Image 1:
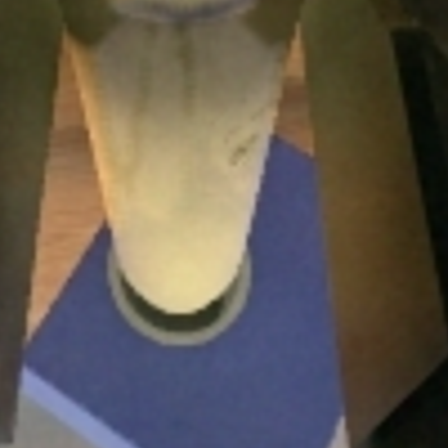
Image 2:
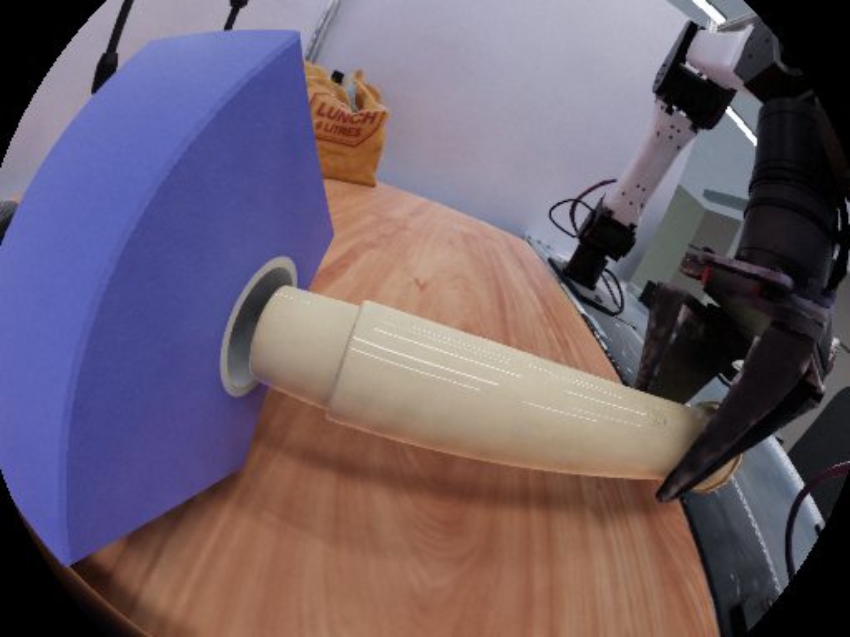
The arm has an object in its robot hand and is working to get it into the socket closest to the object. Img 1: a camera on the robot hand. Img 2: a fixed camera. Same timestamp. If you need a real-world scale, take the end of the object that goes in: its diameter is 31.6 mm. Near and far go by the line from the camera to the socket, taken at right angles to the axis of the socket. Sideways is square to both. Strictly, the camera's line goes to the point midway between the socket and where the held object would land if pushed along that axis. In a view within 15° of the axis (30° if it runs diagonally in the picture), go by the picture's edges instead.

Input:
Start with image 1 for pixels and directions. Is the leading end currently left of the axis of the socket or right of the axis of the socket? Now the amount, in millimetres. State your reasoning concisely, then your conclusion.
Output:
Leading end at (179, 262), socket at (179, 265)
Gap along the axis ≈ 1.8 mm
Pushed straight in, it lands at (179, 264)
Its miss has a component of 1.3 px left
Scale that way ≈ 3.86 px/mm
Offset = 1.3 / 3.86 = 0.3 mm
Answer: 0.3 mm left
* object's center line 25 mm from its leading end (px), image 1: (180, 235)
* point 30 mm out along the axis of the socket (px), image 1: (193, 233)
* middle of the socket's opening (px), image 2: (263, 328)
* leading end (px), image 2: (269, 331)
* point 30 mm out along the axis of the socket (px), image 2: (372, 372)
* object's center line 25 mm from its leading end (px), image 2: (361, 364)
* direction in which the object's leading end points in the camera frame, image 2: [-0.93, -0.32, -0.18]
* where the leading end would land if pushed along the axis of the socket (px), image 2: (263, 329)
